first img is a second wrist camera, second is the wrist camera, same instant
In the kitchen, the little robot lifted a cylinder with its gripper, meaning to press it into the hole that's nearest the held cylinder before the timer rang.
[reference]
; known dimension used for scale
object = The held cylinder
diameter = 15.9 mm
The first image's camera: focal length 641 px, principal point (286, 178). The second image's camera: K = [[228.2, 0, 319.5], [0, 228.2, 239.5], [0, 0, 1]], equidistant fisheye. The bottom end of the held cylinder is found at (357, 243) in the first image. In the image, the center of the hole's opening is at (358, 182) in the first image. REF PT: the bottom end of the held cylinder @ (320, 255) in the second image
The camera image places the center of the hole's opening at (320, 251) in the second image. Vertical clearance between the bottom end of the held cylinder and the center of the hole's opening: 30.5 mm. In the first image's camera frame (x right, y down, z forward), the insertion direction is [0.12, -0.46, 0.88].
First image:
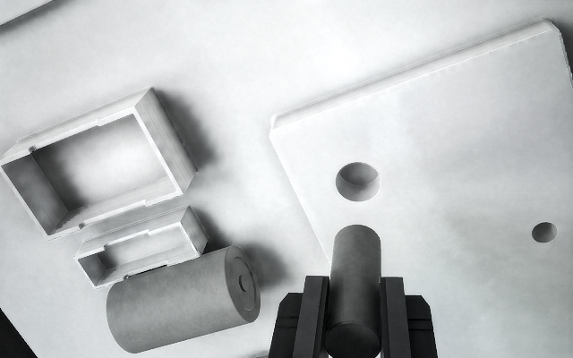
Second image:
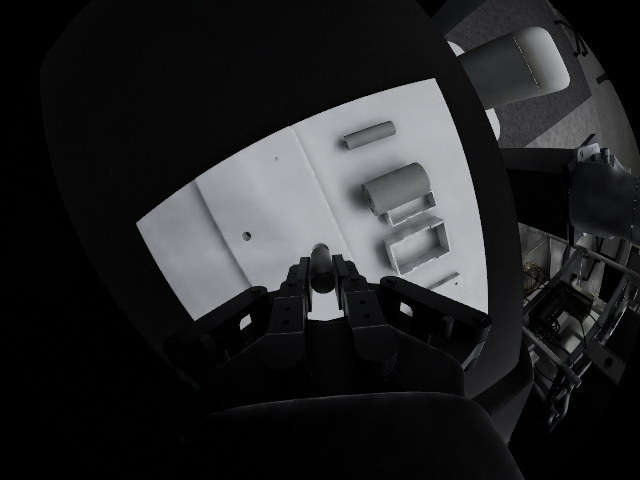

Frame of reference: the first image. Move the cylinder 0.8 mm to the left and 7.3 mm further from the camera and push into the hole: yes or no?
No. That move goes the wrong way. Move the cylinder 0.8 mm to the left and 7.3 mm nearer to the camera. Then push it straight in.

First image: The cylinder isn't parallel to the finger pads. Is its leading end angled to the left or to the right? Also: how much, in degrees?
1 deg right

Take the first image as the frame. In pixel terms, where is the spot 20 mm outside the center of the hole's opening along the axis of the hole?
(356, 209)

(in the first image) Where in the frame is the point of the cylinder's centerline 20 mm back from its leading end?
(355, 279)

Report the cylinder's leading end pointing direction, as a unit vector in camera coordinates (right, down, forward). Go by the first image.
[0.12, -0.47, 0.87]

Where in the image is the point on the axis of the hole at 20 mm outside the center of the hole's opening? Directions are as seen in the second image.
(321, 259)

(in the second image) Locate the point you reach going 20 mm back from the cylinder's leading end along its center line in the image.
(321, 265)

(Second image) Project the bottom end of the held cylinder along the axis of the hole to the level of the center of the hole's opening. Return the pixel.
(319, 244)

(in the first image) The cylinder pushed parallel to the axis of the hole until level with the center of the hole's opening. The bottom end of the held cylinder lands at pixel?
(359, 199)
